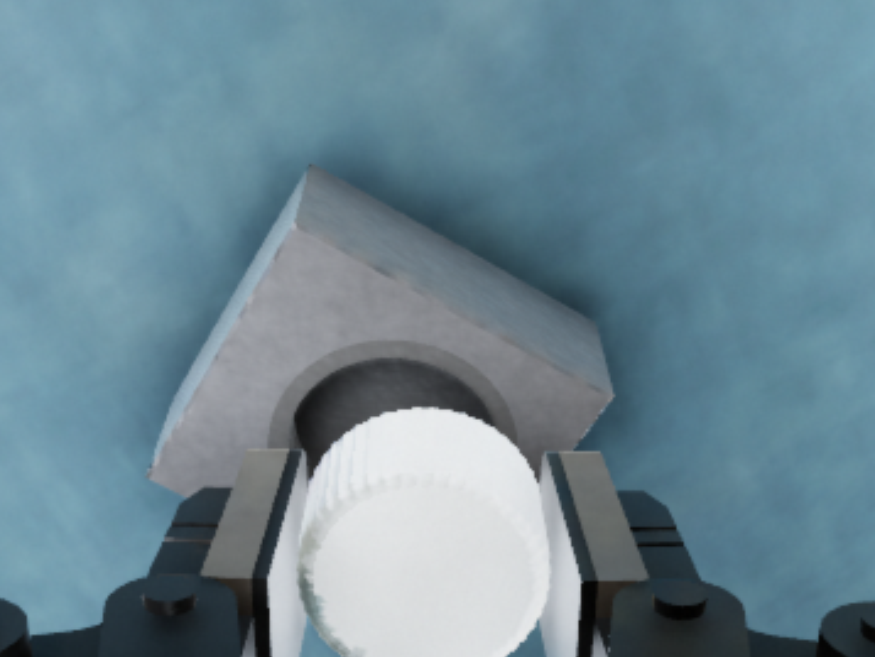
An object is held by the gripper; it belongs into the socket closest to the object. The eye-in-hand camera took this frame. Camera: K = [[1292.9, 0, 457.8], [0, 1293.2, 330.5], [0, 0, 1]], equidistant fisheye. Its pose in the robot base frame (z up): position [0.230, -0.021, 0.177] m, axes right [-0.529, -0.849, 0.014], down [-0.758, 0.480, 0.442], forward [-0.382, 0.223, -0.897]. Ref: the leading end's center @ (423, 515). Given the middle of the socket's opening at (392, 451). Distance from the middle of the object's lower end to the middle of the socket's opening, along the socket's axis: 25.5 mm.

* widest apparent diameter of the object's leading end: 238 px
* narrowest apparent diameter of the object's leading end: 209 px
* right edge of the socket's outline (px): (498, 455)
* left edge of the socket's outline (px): (286, 447)
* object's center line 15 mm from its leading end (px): (423, 576)
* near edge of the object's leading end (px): (428, 406)
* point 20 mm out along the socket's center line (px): (388, 531)
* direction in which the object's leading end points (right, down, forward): [-0.02, -0.33, 0.94]
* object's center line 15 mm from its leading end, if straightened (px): (422, 588)
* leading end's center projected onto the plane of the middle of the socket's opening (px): (425, 414)
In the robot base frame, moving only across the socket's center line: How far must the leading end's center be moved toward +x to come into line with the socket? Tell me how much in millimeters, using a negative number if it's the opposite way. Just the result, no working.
-2.8
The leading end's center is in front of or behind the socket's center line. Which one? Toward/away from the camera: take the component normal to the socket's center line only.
in front
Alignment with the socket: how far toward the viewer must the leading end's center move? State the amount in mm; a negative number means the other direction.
-6.5
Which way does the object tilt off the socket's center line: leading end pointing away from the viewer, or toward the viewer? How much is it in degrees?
away, 7°
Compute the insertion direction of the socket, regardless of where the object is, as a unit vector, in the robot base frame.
[0.00, 0.00, -1.00]
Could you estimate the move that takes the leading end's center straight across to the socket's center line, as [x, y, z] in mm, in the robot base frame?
[-2.8, 7.4, 0.0]
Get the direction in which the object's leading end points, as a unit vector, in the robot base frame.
[-0.09, 0.07, -0.99]
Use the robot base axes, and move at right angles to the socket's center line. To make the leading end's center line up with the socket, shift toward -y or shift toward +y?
+y
